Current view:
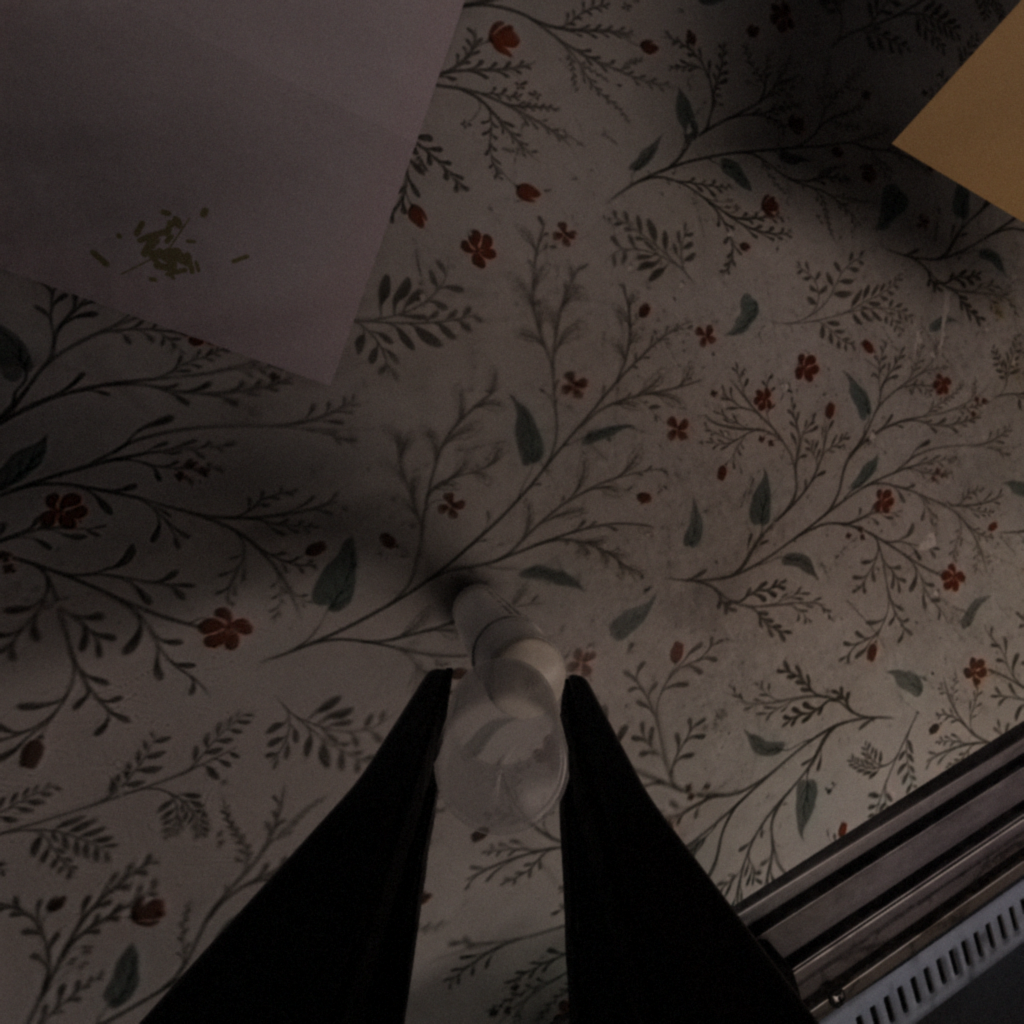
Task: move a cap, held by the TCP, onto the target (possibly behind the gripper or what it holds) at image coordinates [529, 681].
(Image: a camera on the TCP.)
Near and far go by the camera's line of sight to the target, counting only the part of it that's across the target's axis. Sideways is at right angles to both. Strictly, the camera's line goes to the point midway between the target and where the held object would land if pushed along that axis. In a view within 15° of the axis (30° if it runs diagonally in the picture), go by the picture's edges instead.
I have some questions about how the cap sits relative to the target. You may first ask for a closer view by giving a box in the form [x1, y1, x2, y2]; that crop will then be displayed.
[340, 560, 600, 820]
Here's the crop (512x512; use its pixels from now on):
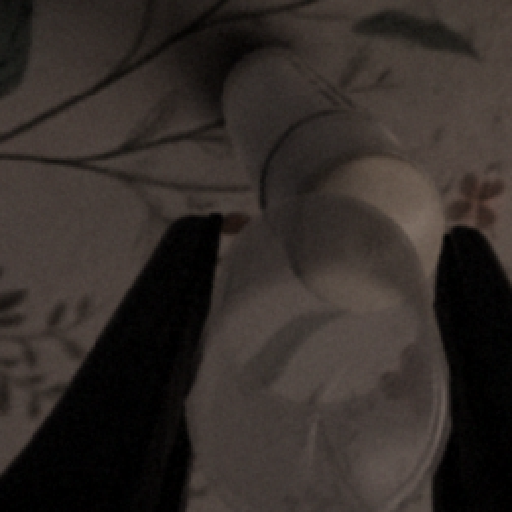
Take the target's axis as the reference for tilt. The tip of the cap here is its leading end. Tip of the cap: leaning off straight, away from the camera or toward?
Away
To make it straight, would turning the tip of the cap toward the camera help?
Yes
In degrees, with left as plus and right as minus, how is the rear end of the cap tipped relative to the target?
+9°
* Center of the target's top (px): (373, 239)
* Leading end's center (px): (321, 300)
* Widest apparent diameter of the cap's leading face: 218 px
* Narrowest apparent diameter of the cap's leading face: 212 px
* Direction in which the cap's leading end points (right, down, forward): [-0.01, 0.05, 1.00]
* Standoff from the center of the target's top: 12.5 mm
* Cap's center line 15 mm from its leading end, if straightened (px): (351, 362)
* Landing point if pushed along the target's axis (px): (302, 259)
